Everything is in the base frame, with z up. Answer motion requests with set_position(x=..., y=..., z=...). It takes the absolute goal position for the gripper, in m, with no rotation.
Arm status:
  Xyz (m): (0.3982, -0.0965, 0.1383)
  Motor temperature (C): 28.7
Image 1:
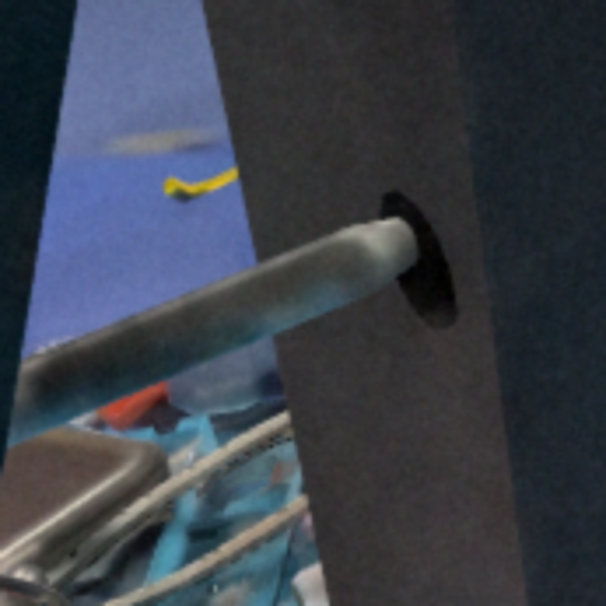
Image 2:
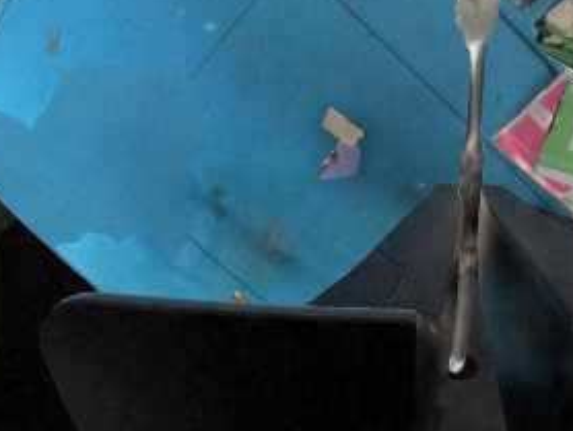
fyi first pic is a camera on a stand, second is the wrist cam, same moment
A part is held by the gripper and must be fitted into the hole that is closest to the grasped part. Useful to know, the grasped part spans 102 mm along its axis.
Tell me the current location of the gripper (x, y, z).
(0.3982, -0.0965, 0.1383)
